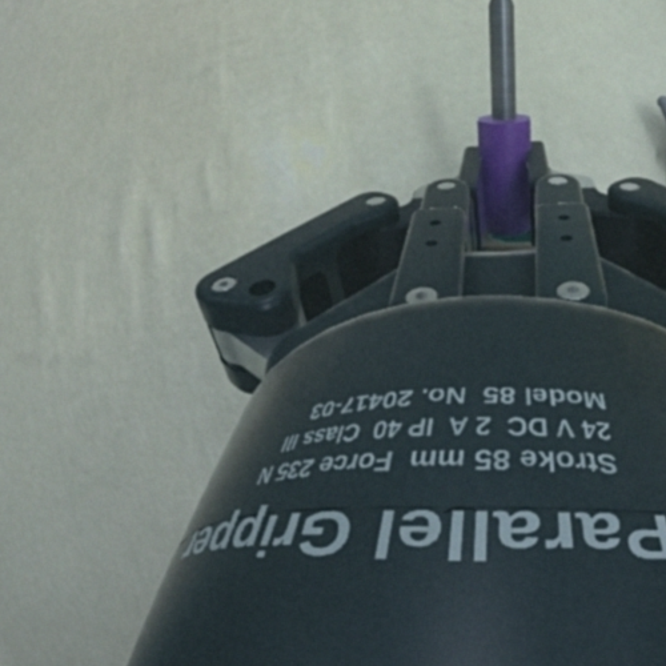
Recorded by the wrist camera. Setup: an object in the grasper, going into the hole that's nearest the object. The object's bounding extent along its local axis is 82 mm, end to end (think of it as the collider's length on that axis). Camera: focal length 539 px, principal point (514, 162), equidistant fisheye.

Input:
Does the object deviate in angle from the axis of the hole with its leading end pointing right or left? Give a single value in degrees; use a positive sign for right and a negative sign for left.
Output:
1

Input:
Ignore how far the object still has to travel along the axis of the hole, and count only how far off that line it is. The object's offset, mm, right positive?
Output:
-4 mm

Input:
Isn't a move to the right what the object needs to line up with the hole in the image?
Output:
Yes

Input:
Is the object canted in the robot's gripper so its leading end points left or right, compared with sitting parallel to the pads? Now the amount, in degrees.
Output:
Left, 1°

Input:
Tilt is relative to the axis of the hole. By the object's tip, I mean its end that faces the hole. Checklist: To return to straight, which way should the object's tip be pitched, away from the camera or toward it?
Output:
The tip should be pitched 9° toward the camera.

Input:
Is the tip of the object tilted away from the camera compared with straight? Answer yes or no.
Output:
yes

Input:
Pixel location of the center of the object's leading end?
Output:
(506, 226)

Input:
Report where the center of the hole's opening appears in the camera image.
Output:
(518, 235)

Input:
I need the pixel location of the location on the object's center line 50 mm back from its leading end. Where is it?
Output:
(503, 80)

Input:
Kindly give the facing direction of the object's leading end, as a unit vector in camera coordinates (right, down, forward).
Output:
[0.02, 0.96, 0.27]

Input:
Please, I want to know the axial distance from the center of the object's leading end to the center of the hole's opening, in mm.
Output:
3 mm

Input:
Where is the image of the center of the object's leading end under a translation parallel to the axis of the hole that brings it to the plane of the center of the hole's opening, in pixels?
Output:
(507, 235)
